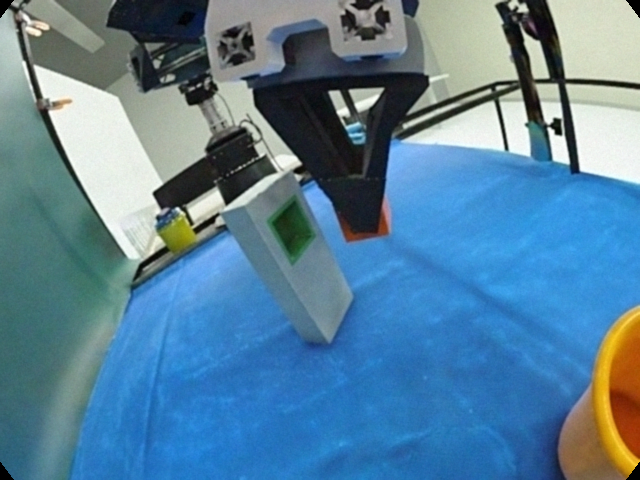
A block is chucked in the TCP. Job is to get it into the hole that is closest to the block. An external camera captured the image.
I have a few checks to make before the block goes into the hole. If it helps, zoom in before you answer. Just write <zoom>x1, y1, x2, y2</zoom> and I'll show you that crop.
<zoom>240, 140, 410, 310</zoom>
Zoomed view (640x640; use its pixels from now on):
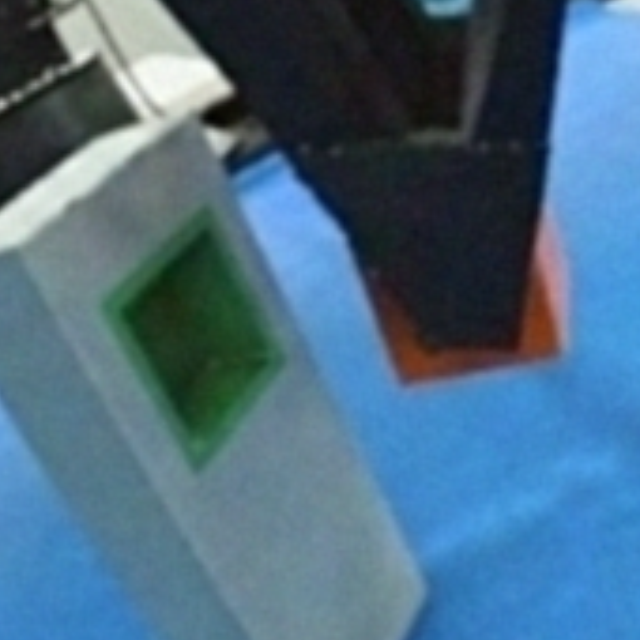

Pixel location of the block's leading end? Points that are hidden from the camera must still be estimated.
[386, 276]

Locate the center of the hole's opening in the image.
[202, 335]

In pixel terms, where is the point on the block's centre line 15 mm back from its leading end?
[482, 254]

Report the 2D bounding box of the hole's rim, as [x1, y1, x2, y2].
[118, 225, 273, 451]

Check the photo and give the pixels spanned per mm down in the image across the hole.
6.3

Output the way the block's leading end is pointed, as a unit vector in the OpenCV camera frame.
[-0.91, 0.18, 0.38]

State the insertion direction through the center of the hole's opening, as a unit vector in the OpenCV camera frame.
[-0.81, 0.10, 0.57]

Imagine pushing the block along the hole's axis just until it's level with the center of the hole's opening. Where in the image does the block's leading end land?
[234, 303]

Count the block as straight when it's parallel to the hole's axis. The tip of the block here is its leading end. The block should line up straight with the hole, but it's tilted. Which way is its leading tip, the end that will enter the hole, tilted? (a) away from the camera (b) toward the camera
b

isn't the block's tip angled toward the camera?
yes

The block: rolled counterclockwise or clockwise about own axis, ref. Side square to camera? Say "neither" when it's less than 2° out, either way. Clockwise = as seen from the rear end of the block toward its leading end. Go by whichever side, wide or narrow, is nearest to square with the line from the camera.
counterclockwise

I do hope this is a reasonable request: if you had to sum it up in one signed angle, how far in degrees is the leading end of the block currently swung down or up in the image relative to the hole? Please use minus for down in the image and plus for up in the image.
-3°

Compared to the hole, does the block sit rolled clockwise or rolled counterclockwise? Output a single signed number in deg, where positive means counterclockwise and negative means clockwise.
-1

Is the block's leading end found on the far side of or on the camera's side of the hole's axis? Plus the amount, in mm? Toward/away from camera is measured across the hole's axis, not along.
9.6 mm to the far side

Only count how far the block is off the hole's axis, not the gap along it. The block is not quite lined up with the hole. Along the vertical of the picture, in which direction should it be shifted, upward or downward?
Downward

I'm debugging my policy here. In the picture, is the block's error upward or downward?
Upward
